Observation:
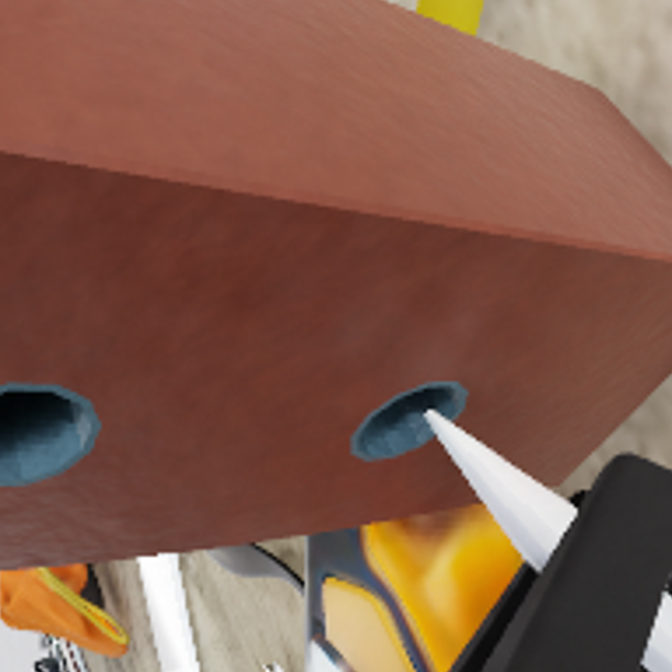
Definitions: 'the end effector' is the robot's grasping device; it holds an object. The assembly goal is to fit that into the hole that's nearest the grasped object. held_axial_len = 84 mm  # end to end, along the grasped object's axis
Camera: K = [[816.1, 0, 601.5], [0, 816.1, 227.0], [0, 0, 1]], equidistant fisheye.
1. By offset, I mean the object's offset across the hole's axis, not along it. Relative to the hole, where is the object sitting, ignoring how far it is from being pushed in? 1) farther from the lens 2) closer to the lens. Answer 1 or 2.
2

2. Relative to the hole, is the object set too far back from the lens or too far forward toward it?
Too far forward toward the lens, 3 mm.

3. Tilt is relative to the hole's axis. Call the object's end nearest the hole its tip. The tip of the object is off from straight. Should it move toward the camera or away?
away

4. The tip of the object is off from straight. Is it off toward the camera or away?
toward

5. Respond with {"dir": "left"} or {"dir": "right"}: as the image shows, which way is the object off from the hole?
{"dir": "right"}

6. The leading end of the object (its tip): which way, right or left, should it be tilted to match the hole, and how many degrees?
Right, 14.1°
